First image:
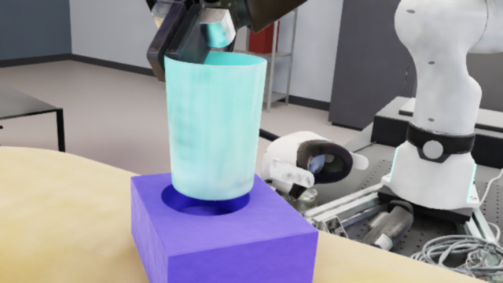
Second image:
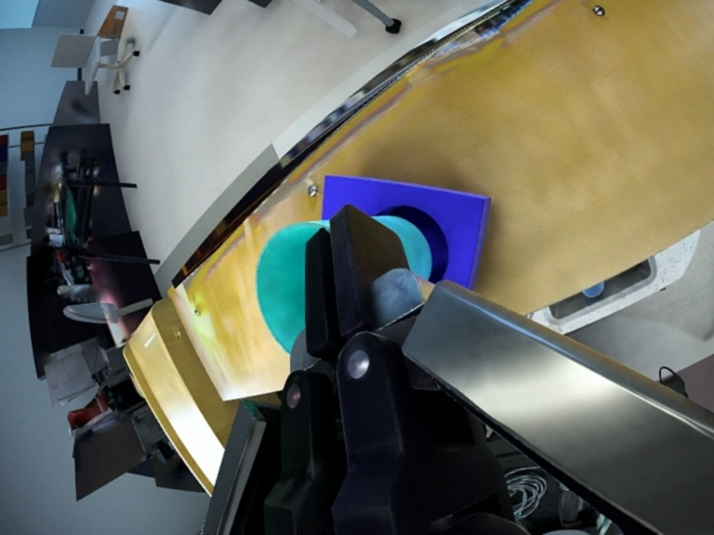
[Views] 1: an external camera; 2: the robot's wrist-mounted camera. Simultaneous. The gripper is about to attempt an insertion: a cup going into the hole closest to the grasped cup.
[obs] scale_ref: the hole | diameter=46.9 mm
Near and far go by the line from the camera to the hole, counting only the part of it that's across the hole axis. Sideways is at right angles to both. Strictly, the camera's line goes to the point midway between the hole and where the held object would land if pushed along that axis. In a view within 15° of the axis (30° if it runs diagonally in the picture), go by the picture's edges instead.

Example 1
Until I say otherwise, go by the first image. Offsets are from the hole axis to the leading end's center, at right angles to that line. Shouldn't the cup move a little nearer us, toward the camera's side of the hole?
No
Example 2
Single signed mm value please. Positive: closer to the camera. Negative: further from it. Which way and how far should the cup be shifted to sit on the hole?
-1.8
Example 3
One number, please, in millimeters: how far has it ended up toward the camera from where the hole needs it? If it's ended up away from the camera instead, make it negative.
+1.8 mm
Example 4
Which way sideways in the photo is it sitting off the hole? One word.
right
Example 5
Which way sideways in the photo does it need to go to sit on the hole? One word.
left
